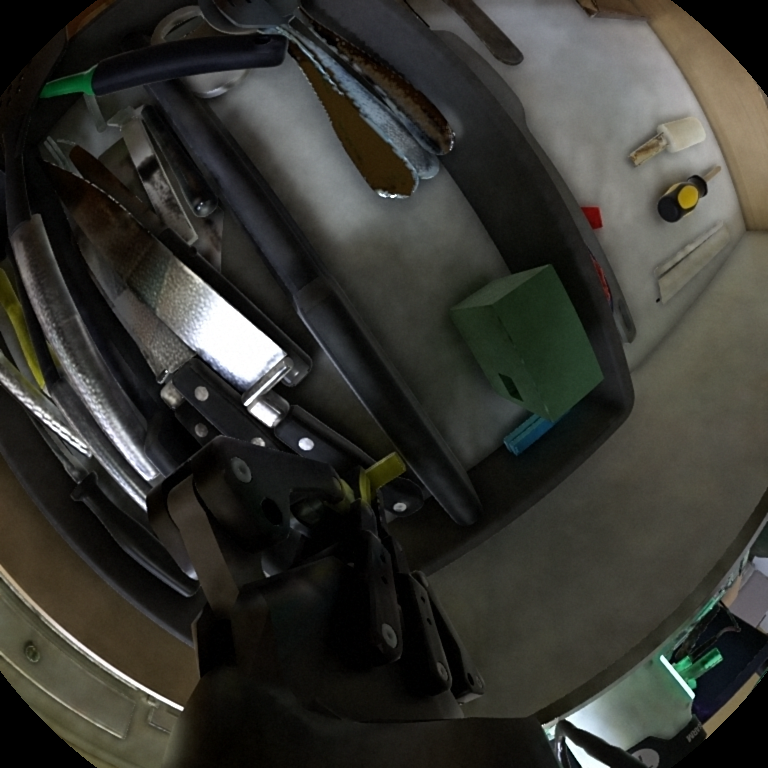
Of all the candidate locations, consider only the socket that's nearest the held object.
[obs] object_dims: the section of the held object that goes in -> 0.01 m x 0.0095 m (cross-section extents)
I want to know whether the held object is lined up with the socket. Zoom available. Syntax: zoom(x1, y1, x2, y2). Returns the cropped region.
zoom(330, 280, 580, 530)
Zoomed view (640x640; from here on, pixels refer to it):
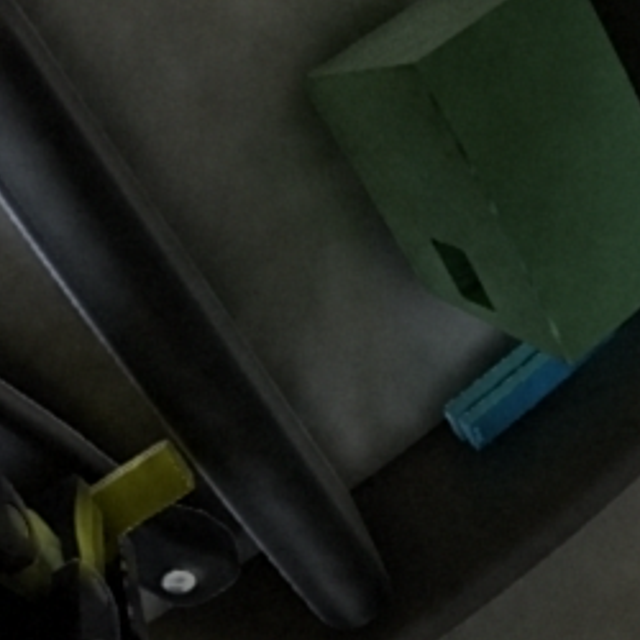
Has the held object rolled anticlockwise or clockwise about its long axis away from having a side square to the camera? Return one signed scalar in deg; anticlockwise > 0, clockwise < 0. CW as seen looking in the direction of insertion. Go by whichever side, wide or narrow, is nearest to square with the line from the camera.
-10
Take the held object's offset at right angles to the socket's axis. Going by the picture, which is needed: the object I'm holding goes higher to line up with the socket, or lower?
lower
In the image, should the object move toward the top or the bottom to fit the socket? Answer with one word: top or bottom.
bottom
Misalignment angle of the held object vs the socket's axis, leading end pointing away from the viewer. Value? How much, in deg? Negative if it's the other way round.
0
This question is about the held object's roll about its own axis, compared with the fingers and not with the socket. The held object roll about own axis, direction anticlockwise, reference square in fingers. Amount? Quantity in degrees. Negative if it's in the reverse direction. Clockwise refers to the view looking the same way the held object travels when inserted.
15
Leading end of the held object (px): (181, 461)
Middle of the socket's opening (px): (462, 274)
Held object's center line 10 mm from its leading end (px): (137, 490)
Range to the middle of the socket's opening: 16.1 cm
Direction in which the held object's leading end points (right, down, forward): [0.83, -0.56, -0.03]
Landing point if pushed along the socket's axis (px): (453, 269)
